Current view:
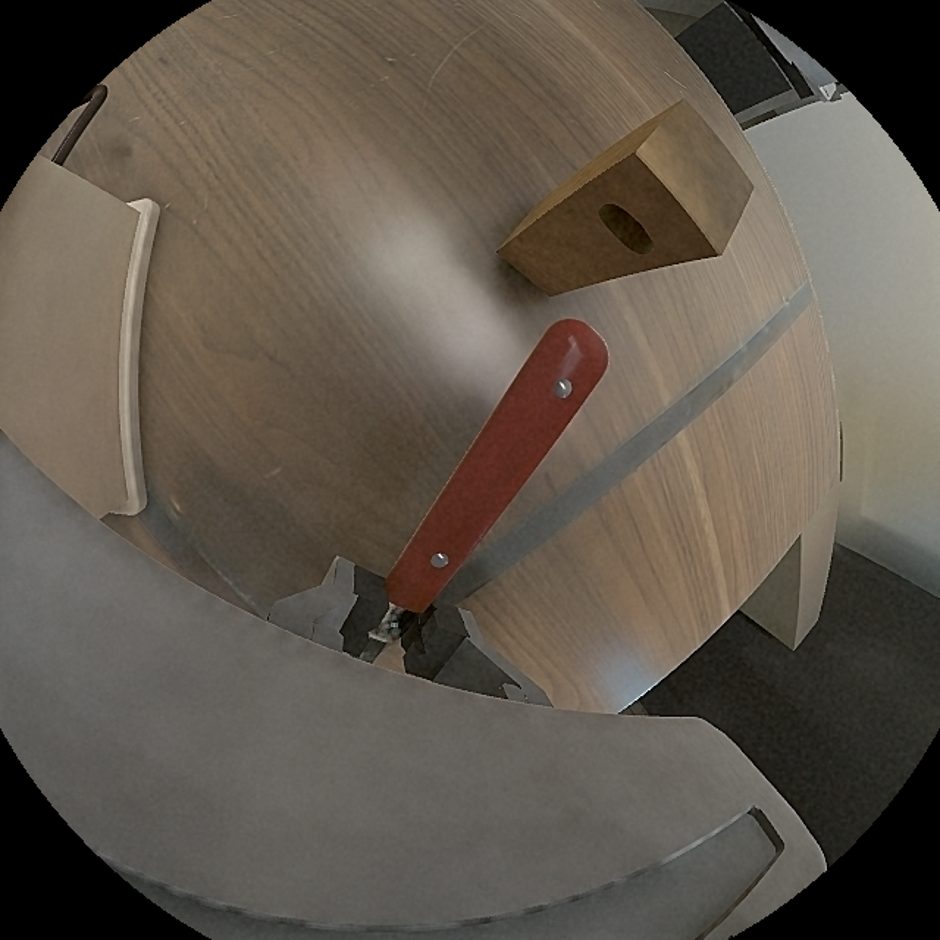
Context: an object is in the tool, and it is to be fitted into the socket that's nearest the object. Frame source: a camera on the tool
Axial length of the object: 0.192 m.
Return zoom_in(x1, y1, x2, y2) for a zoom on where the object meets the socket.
zoom_in(320, 150, 800, 630)
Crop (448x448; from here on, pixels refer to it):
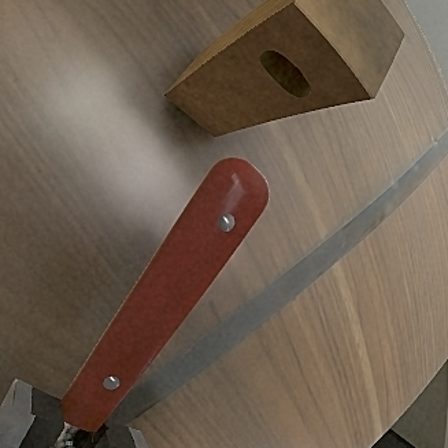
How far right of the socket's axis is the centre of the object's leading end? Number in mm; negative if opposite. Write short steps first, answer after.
Leading end at [252, 167], socket at [285, 74]
Gap along the axis ≈ 33.5 mm
Pushed straight in, it lands at [308, 85]
Its miss has a component of 24.7 px right
Scale that way ≈ 3.51 px/mm
Offset = 24.7 / 3.51 = 7.0 mm
Answer: 7.0
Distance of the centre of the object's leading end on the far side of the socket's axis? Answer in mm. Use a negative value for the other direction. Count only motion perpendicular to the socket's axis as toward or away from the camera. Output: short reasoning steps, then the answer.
Leading end at [252, 167], socket at [285, 74]
Gap along the axis ≈ 33.5 mm
Pushed straight in, it lands at [308, 85]
Its miss has a component of 3.8 px closer to the camera
Scale that way ≈ 2.0 px/mm
Offset = 3.8 / 2.0 = 1.9 mm
Answer: -1.9
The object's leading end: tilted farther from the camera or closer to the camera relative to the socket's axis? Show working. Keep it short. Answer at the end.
If it were straight, the object would be seen about 67° from end-on
It's seen about 71° from end-on
Its back end leans 71 - 67 = 4° farther from the camera, so its leading end points closer to the camera
Answer: Closer
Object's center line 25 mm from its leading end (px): [199, 247]
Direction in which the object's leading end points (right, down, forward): [0.56, -0.82, -0.17]
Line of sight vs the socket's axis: 51°
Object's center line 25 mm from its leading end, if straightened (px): [198, 246]
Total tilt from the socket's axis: 4°
